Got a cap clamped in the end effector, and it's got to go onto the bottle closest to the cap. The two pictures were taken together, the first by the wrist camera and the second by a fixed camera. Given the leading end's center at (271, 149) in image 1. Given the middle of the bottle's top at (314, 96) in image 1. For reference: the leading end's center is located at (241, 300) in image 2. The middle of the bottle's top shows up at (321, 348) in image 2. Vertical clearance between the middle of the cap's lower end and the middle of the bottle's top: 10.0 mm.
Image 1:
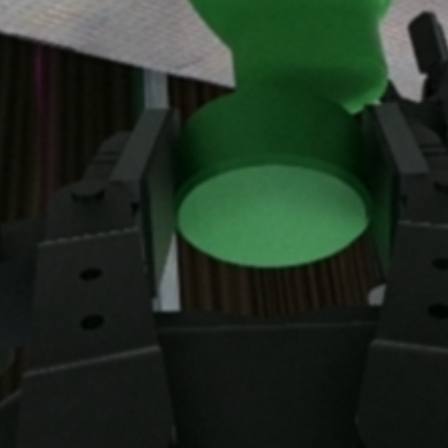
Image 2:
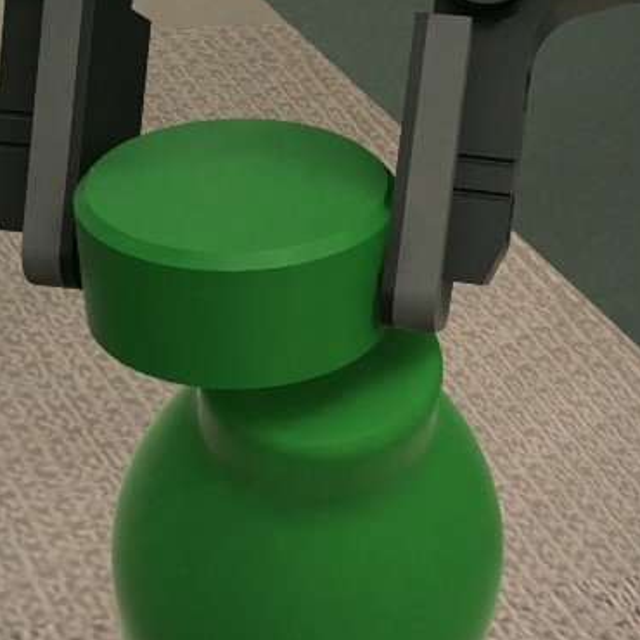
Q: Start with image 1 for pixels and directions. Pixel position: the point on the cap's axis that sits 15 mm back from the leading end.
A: (272, 209)
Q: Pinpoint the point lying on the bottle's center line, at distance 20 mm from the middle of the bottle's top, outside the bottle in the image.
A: (327, 184)
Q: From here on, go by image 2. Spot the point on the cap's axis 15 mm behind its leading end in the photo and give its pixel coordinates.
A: (237, 197)
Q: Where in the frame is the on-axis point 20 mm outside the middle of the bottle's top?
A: (327, 247)
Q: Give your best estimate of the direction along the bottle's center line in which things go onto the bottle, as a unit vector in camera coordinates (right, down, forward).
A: [-0.05, 0.64, 0.77]
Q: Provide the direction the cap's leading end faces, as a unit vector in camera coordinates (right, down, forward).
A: [-0.01, 0.84, 0.54]
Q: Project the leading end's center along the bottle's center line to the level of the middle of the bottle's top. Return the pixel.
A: (241, 348)
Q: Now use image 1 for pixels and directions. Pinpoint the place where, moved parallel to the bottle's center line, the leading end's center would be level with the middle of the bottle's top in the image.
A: (266, 106)
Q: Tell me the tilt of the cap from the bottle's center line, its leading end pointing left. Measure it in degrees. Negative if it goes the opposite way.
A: -5
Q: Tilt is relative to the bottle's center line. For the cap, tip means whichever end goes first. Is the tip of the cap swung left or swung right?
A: It's swung right.
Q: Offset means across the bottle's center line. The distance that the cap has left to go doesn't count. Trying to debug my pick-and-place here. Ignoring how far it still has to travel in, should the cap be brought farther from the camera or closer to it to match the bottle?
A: Closer
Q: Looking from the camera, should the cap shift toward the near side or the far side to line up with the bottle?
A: Near side
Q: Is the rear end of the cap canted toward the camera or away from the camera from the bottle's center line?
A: toward
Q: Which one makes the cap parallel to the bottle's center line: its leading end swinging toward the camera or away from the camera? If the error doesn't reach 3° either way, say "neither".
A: toward
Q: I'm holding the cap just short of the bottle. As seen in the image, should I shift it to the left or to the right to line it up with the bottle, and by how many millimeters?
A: To the right, 11 mm
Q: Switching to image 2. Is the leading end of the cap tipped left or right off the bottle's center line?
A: right
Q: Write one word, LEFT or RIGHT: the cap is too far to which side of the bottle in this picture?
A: LEFT
